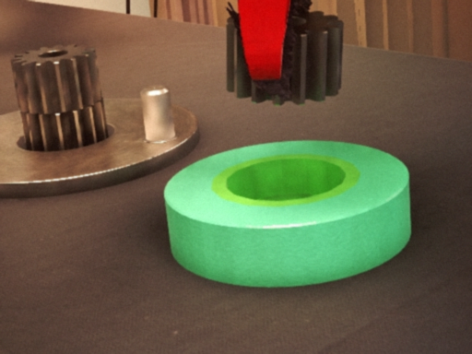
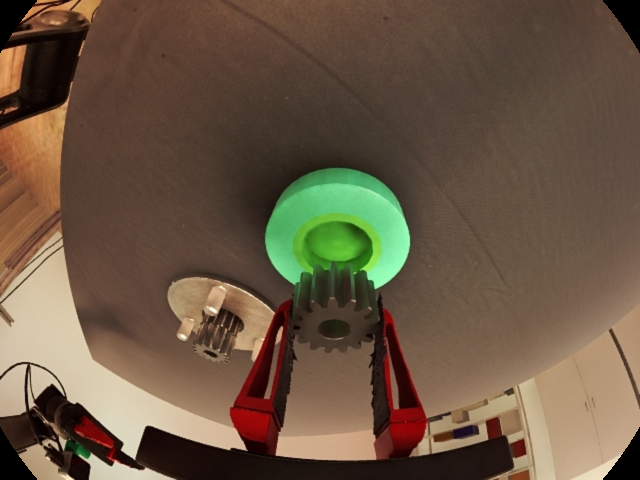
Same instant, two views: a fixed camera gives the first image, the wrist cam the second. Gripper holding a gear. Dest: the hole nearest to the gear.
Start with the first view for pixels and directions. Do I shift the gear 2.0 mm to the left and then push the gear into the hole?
Not yet. Tilt the gear's tail end 5.3° to the left and 2.4° away from the viewer, pivoting on its leading end. Then make that move, and slide it straight in.
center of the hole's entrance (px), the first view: x=285, y=178
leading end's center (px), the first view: x=283, y=87
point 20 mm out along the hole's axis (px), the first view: x=281, y=128
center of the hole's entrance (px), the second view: x=336, y=250
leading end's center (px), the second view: x=334, y=291
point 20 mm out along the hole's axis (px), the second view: x=335, y=273
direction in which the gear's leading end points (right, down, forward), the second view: [0.05, -0.54, 0.84]
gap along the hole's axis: 35.7 mm
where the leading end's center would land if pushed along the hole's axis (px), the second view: x=337, y=248
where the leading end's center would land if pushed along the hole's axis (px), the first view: x=290, y=178
